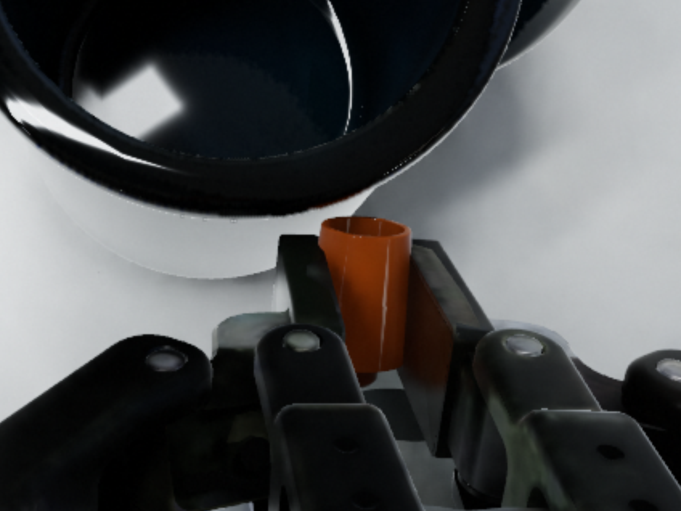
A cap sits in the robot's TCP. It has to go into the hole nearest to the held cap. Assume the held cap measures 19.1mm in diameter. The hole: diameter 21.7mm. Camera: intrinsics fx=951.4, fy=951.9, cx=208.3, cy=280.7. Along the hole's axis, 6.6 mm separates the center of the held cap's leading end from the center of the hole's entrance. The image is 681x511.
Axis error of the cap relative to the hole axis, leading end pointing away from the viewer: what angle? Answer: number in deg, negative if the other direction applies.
-1

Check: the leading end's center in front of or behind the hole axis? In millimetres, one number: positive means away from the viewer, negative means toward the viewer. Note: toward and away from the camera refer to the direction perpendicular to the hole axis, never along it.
-2.8

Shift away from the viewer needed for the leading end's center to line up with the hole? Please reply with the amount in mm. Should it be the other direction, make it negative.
2.8

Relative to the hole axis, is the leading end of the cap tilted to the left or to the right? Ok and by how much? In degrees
Left, 1 degree

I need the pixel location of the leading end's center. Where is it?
x=350, y=380

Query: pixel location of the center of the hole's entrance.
x=400, y=413

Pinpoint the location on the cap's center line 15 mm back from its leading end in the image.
x=358, y=301

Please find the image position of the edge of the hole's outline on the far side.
x=401, y=389

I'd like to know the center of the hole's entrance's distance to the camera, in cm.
17.9 cm

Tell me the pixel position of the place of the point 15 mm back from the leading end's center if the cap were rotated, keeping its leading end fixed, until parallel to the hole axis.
x=356, y=301

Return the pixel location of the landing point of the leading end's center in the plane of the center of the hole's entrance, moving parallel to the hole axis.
x=348, y=414
